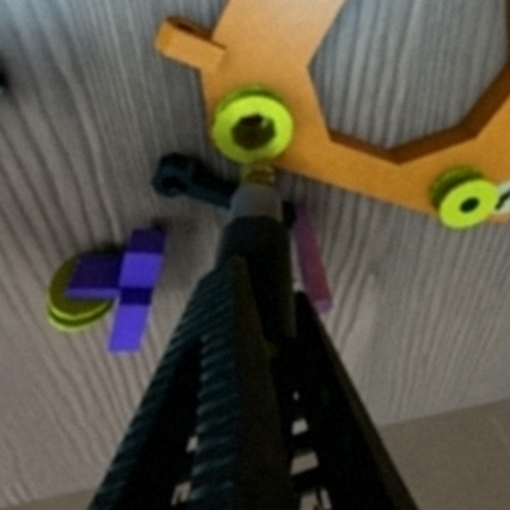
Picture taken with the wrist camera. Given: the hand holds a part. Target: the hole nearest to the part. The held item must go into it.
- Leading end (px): (257,163)
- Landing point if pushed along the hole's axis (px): (254,132)
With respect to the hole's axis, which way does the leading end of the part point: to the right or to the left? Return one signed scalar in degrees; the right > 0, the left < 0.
6
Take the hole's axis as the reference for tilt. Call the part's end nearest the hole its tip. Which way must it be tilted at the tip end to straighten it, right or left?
left
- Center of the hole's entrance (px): (253,132)
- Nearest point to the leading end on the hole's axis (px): (256,163)
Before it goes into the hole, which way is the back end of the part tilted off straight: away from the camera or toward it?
The back end is tilted 5° away from the camera.
